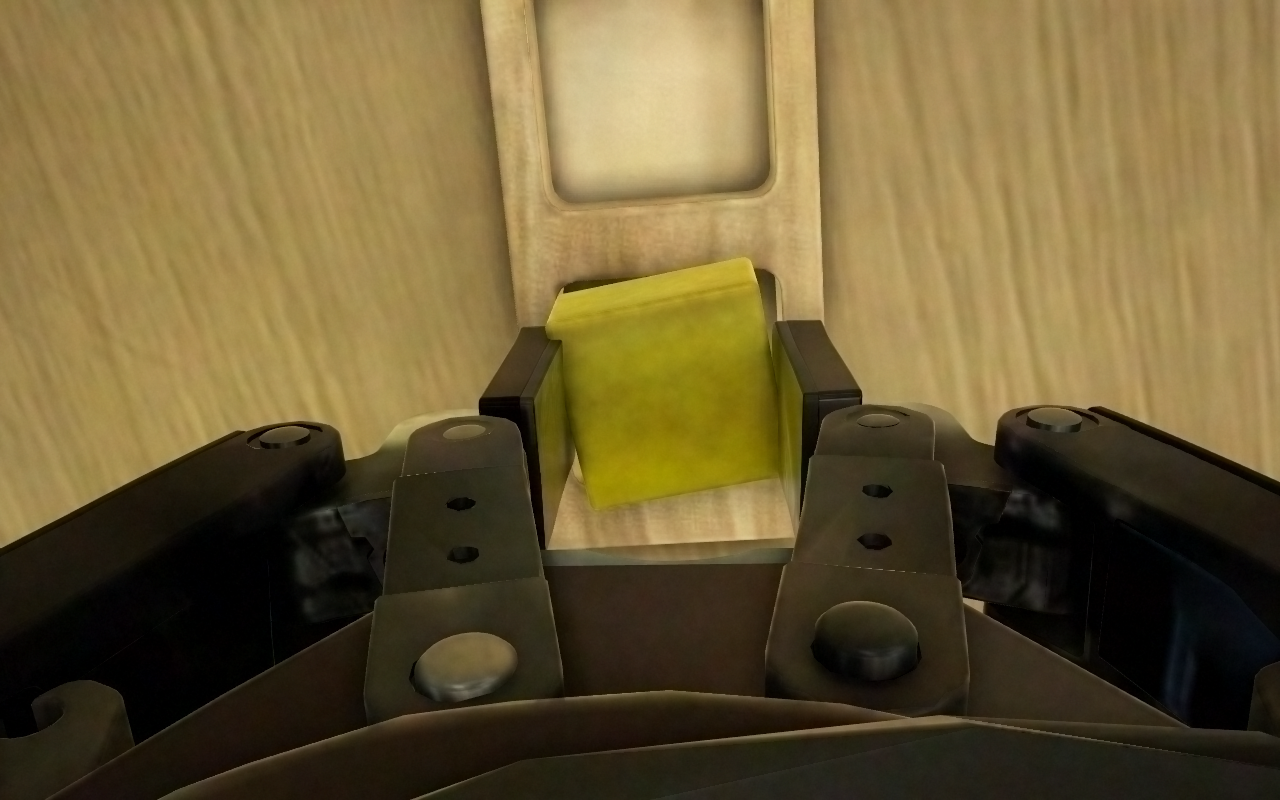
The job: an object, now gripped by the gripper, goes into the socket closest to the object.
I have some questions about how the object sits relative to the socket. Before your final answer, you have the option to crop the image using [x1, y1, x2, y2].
[420, 50, 930, 560]
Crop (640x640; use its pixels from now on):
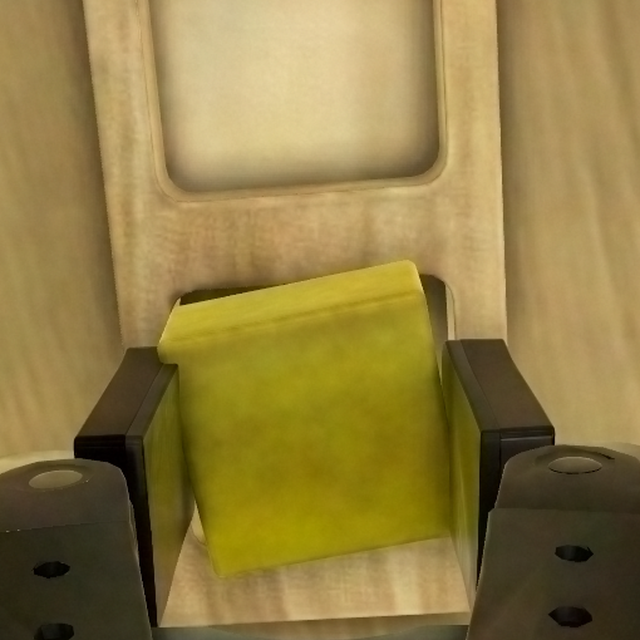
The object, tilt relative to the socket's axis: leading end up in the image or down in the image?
up
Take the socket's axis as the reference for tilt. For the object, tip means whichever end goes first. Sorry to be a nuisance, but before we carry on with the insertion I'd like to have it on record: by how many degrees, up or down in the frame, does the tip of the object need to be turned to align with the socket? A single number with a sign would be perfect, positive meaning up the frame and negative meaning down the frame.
-4°
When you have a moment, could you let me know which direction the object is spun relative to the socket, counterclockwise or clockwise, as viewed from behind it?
Counterclockwise
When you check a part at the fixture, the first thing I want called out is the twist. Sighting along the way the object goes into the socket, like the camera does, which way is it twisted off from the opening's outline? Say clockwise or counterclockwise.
counterclockwise
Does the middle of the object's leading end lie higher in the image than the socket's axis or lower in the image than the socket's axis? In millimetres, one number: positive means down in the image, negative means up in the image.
-7.2
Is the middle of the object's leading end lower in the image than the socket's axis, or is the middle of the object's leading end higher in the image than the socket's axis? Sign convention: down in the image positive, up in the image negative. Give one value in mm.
-7.2
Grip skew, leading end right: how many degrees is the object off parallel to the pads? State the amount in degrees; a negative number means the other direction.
0
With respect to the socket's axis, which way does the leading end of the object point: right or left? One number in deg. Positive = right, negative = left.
0
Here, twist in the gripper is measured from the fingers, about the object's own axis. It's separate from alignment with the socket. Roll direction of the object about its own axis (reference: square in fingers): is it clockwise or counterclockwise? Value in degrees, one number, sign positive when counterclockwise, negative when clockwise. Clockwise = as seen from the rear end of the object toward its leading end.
10
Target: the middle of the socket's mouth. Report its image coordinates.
(320, 416)
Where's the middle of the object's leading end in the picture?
(315, 395)
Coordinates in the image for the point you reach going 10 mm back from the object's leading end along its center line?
(315, 421)
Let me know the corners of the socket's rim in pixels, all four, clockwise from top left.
(167, 290), (456, 271), (465, 536), (192, 551)
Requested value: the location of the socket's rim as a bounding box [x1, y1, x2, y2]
[167, 271, 465, 551]
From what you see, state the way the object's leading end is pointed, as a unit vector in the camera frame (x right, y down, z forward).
[0.03, -0.35, 0.94]
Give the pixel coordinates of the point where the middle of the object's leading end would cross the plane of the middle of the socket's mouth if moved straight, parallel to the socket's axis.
(315, 367)
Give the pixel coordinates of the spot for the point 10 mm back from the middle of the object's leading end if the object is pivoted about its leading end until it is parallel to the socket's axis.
(314, 416)
